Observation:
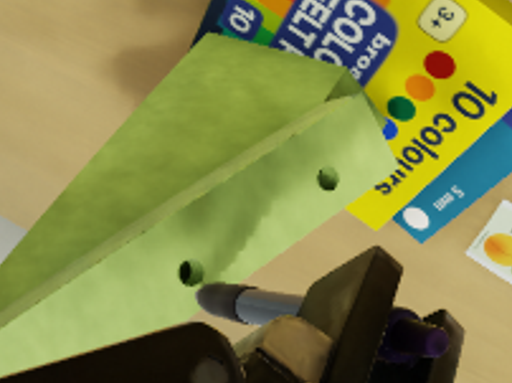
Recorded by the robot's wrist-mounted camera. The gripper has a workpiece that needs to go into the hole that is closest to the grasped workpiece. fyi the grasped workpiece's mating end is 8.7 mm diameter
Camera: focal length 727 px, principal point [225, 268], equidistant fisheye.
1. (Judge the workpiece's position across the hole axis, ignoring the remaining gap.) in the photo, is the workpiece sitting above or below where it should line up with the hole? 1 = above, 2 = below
2

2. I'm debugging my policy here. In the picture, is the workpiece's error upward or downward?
Downward

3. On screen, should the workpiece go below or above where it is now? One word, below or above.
above

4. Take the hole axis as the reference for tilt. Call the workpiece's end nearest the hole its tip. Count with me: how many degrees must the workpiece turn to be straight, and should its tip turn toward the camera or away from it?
6 degrees, toward the camera.

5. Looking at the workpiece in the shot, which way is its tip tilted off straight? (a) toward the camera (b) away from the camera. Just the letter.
b

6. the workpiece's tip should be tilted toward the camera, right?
yes

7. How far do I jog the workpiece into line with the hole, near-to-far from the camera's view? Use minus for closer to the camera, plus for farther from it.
-3.8 mm

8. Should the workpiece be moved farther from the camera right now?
No

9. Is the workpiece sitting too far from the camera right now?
Yes
